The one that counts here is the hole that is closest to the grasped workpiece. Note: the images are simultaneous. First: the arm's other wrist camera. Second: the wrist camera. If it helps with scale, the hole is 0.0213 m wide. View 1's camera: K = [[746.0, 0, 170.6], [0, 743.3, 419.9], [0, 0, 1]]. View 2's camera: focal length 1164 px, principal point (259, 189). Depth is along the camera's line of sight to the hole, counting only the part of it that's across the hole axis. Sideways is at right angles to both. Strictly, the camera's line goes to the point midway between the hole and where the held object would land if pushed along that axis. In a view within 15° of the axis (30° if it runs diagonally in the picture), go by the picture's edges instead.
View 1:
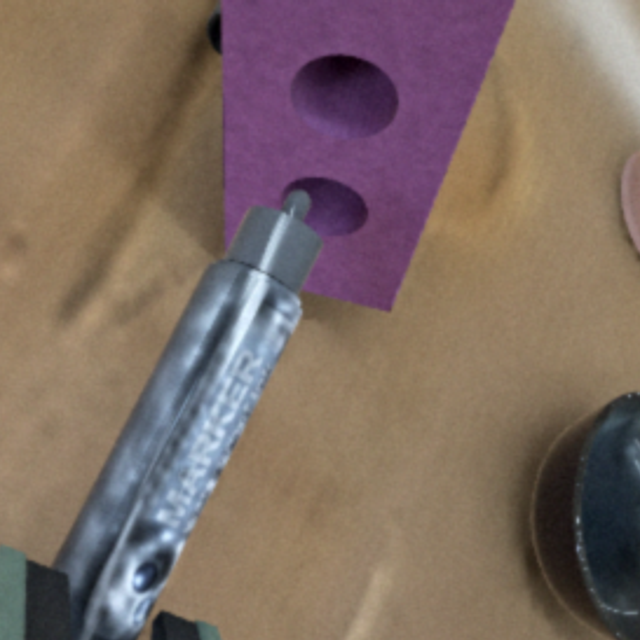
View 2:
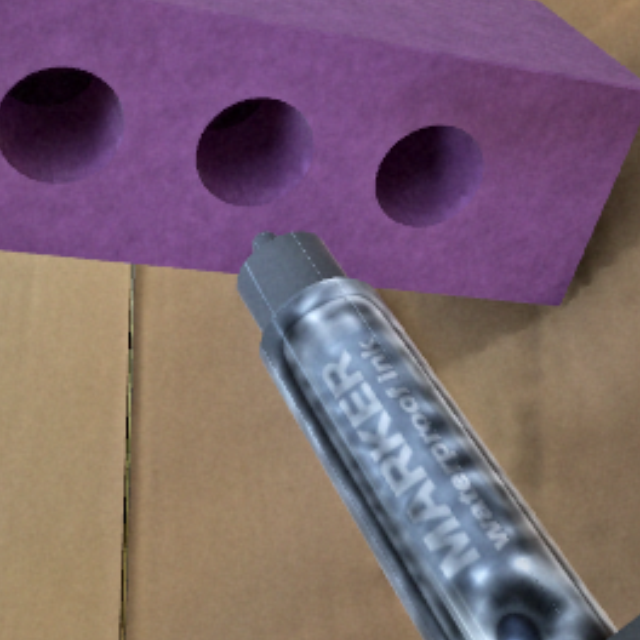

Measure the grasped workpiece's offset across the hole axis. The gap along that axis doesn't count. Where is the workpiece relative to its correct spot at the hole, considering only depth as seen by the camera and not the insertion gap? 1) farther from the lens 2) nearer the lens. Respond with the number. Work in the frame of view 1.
2
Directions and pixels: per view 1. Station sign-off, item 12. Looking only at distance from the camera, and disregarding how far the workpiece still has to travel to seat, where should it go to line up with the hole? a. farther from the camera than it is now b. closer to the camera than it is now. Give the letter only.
a
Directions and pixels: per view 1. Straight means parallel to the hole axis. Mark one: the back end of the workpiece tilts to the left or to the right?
left
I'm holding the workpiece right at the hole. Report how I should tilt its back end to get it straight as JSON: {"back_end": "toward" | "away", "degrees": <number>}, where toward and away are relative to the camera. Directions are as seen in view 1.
{"back_end": "toward", "degrees": 16}
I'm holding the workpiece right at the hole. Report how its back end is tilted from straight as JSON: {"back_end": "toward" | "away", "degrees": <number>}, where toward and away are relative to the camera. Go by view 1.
{"back_end": "away", "degrees": 16}
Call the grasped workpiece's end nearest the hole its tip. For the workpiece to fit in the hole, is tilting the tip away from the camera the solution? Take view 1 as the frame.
Yes
